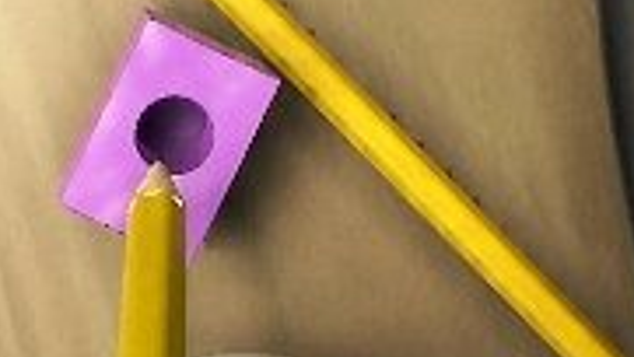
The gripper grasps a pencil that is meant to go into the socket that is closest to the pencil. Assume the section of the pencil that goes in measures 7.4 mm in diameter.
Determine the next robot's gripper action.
Tilt the pencil's tail end 2.7 degrees right and 18.4 degrees up in the image, pivoting on its leading end. Shift the pencil 2.8 mm right. Then guide it straight in.

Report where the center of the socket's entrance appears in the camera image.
(174, 135)

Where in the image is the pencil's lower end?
(159, 155)

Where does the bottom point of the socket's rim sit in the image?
(174, 175)

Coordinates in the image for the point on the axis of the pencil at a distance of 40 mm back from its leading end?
(153, 313)

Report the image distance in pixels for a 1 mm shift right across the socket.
6.7

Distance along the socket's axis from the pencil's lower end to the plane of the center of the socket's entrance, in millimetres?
Can't tell exactly when looking along the axis: roughly 3 to 28 mm. A look from the side would settle it.

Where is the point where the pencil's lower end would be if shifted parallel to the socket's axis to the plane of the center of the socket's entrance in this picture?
(155, 136)

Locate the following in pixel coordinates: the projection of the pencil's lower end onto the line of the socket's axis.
(180, 154)
